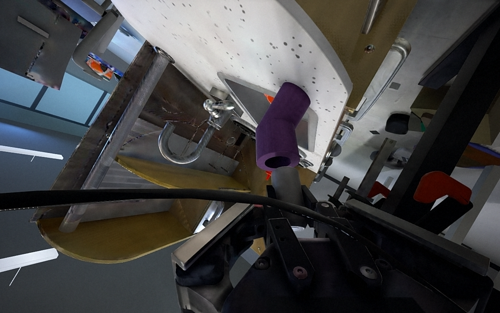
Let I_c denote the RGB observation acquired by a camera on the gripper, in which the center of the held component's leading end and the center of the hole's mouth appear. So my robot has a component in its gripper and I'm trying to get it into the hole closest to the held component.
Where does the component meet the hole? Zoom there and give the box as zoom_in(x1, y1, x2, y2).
zoom_in(210, 130, 340, 260)
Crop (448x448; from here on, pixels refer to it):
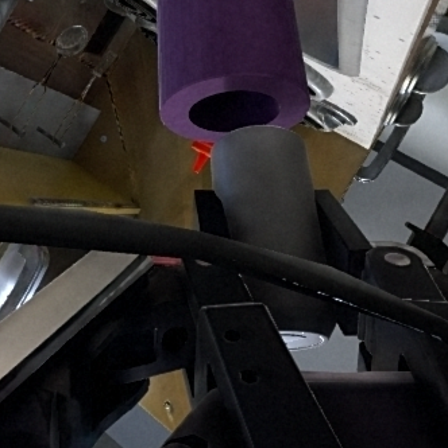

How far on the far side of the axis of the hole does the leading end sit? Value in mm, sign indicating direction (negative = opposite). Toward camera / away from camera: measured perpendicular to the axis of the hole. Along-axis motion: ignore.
-3

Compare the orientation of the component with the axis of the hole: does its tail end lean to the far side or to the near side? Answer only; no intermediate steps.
Near side

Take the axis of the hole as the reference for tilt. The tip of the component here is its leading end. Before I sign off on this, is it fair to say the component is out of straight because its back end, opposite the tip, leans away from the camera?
No

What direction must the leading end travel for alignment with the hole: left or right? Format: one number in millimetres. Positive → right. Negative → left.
-6

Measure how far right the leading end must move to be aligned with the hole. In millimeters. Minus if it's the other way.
-6

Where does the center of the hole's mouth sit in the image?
(234,112)

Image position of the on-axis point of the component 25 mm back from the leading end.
(266,226)

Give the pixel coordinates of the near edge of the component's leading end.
(254,121)

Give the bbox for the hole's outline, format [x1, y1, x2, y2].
[188, 90, 280, 132]

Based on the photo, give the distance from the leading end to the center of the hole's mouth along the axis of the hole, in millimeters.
13 mm

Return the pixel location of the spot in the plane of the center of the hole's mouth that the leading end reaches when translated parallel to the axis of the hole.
(252,106)
